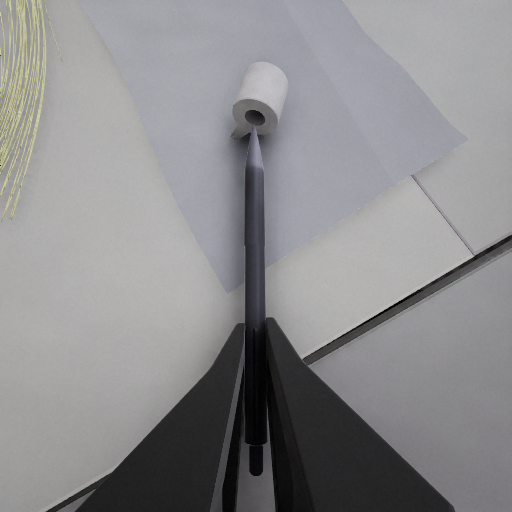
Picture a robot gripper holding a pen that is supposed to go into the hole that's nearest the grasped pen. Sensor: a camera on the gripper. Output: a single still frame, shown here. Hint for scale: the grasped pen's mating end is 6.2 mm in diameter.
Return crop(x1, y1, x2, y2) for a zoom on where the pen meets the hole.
crop(170, 70, 280, 180)
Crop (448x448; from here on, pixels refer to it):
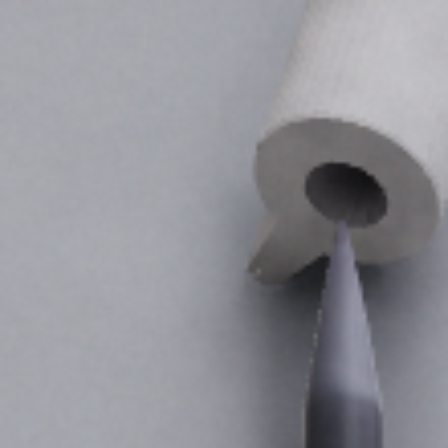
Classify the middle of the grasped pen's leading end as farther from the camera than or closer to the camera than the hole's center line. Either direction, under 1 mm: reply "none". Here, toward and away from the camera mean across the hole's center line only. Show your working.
Leading end at (341, 221), hole at (346, 195)
Gap along the axis ≈ 1.9 mm
Pushed straight in, it lands at (345, 208)
Its miss has a component of 11.7 px farther from the camera
Scale that way ≈ 5.97 px/mm
Offset = 11.7 / 5.97 = 2.0 mm
Answer: Farther
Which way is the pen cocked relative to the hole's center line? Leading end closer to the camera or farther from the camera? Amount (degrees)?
Farther, 3°
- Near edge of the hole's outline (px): (355, 165)
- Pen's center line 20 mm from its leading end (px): (342, 372)
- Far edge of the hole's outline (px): (337, 223)
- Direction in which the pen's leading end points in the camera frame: [-0.01, -0.96, 0.27]
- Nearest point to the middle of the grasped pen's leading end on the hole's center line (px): (341, 209)
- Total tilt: 15°
